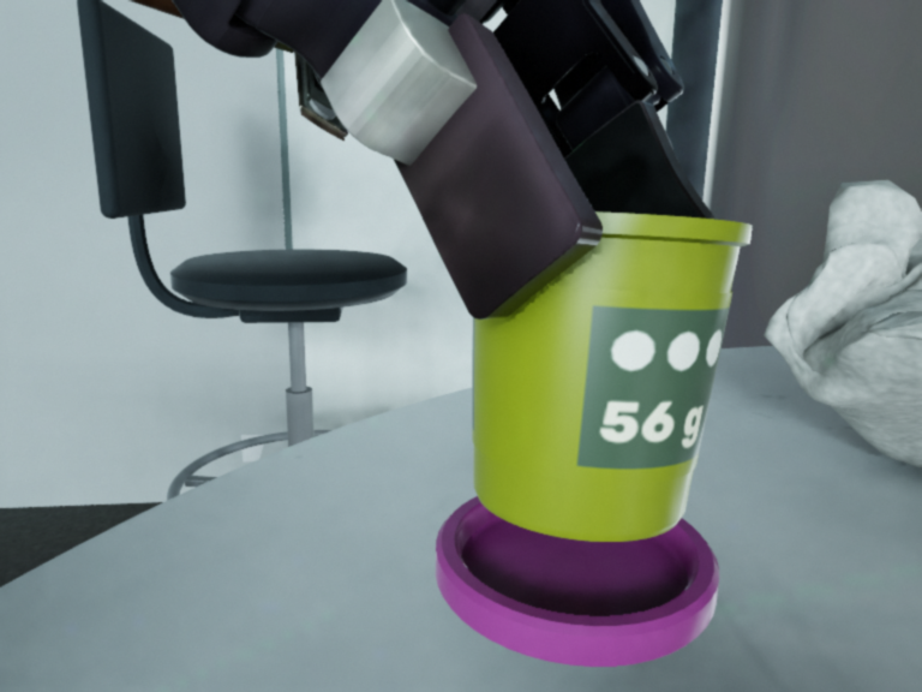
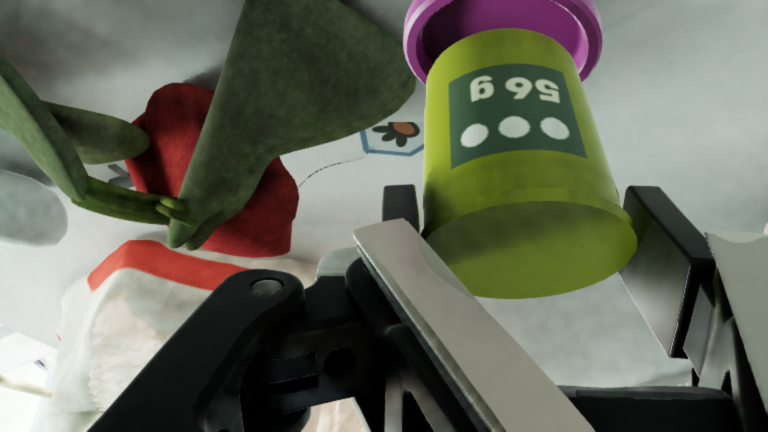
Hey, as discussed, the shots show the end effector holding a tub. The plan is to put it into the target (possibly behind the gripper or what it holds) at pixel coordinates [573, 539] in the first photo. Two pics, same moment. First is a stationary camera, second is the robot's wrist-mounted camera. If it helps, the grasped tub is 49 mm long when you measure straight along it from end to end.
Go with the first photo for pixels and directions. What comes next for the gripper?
Tilt the tub's back end 6.1° toward the camera, pivoting on its leading end. Then guide it straight in.
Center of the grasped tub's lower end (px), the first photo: (576,498)
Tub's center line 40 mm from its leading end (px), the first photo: (594,275)
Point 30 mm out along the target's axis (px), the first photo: (582,383)
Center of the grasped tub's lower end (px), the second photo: (500,79)
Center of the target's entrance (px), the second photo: (500,53)
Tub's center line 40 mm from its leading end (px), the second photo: (513,218)
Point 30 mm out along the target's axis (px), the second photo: (495,152)
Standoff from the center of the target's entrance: 8.3 mm
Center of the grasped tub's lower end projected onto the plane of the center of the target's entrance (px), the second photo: (501,53)
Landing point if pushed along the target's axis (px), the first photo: (573,539)
